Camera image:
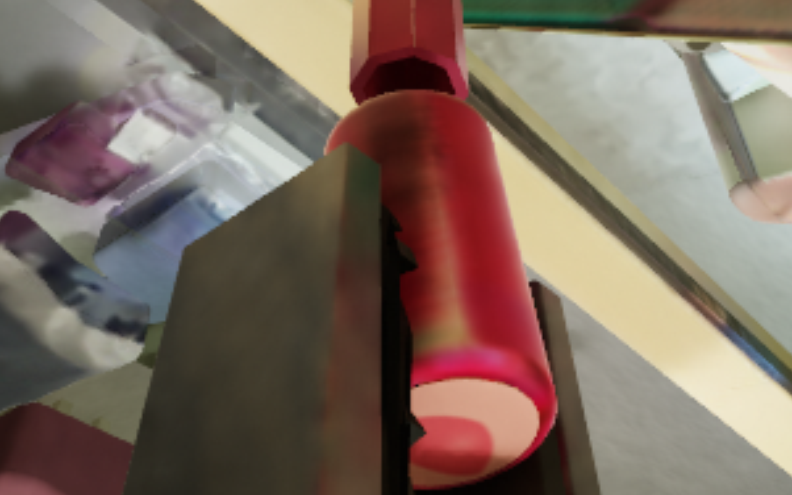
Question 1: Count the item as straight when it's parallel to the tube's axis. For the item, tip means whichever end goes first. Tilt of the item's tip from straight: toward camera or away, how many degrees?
Away, 4°
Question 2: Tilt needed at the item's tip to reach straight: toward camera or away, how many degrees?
Toward, 4°
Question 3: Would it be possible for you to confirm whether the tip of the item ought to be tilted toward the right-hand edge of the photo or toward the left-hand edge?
It ought to be tilted toward the right-hand edge.
